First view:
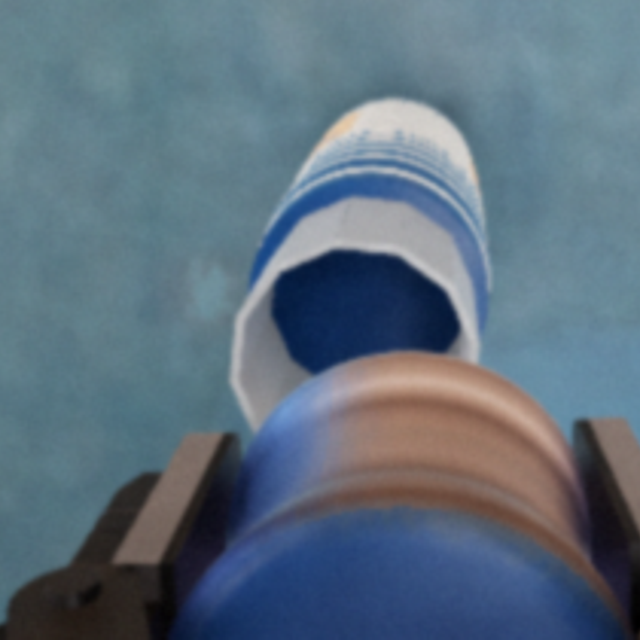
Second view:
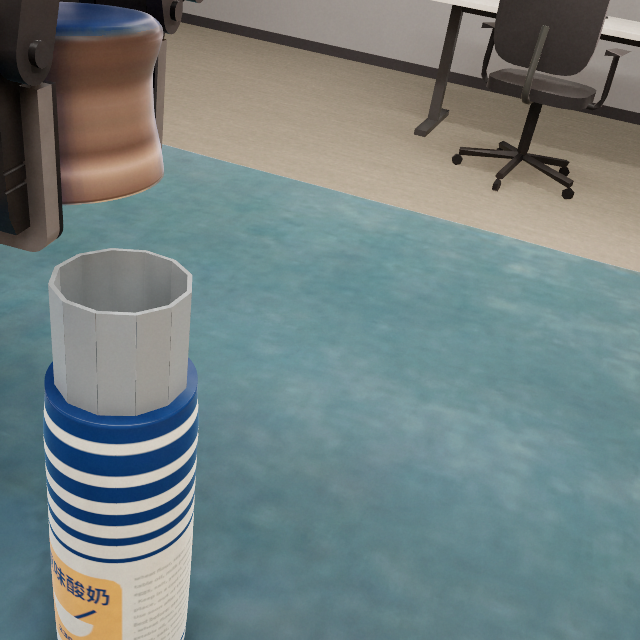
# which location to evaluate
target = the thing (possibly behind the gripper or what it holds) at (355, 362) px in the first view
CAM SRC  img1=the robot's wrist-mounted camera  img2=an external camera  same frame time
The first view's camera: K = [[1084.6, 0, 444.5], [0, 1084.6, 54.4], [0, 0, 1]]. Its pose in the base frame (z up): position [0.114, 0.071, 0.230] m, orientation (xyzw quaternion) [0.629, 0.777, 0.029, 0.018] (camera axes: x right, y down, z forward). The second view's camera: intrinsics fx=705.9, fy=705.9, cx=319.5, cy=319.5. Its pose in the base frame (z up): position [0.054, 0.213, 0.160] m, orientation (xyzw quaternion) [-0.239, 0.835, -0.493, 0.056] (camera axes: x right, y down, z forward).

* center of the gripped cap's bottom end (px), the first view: (409, 519)
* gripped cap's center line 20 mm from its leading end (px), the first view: (405, 621)
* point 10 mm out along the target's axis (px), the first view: (350, 385)
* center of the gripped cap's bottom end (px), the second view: (71, 173)
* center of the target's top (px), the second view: (123, 279)
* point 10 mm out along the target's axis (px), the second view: (123, 248)
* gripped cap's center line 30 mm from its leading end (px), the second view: (56, 49)
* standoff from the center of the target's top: 33.0 mm
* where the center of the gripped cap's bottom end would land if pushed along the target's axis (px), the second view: (75, 285)
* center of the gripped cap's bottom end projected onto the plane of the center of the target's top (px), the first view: (414, 418)
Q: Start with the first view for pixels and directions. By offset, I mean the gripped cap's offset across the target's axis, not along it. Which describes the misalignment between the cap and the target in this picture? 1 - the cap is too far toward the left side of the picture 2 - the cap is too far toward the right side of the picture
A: 2
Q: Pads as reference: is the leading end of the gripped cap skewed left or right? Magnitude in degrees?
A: right, 2°
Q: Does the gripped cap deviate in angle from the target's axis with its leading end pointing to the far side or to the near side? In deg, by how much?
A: near side, 5°
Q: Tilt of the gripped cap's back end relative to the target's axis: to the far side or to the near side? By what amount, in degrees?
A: far side, 5°
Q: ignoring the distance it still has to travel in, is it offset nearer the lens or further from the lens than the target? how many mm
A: further from the lens, 8.2 mm
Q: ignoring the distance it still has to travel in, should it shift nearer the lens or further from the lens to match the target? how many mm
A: nearer the lens, 8.2 mm
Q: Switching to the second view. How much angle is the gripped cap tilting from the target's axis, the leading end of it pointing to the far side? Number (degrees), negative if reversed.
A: -3
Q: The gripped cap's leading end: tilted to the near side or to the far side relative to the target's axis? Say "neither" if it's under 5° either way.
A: neither
